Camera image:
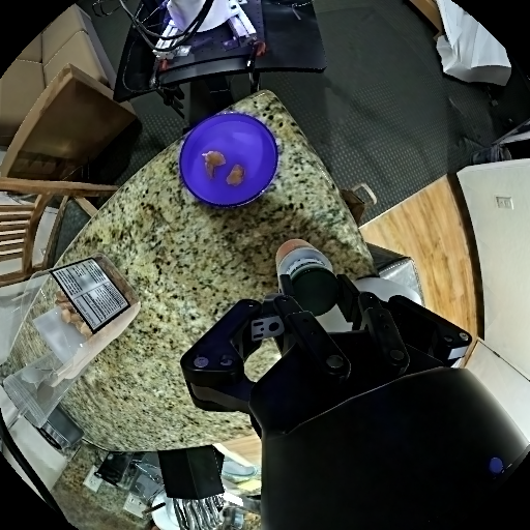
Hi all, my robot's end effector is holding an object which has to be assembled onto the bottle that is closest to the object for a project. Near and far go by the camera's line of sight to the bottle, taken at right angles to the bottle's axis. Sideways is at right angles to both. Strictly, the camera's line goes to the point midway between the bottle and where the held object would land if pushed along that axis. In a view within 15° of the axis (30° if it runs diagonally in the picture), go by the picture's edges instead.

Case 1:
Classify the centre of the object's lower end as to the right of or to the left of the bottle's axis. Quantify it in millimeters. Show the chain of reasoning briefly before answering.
Leading end at (311, 286), bottle at (310, 284)
Gap along the axis ≈ 6.0 mm
Pushed straight on, it lands at (310, 284)
Its miss has a component of 0.2 px left
Scale that way ≈ 1.24 px/mm
Offset = 0.2 / 1.24 = 0.2 mm
Final answer: left, 0.2 mm
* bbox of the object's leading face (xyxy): [286, 262, 335, 309]
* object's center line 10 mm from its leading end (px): (314, 292)
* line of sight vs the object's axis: 26°
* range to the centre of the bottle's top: 18.1 cm
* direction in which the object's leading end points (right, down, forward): [0.01, -0.30, 0.95]
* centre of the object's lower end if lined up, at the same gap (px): (311, 287)
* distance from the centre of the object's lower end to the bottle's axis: 0.3 mm
